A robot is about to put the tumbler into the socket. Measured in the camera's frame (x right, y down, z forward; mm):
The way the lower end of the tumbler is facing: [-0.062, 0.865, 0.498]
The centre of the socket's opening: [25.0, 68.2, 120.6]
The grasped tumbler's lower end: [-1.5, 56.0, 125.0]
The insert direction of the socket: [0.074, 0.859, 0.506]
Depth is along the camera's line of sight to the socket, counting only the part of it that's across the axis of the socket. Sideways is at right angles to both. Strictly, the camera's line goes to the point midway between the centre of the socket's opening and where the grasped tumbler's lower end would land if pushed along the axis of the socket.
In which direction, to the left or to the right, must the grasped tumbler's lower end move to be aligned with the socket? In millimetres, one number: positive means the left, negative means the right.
-26.2
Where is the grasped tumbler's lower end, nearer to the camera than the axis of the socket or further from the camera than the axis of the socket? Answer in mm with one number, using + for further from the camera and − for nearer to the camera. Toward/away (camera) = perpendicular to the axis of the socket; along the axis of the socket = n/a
8.9
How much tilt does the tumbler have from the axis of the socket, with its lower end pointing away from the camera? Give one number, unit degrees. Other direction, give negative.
-1
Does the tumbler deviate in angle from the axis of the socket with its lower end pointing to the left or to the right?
Left
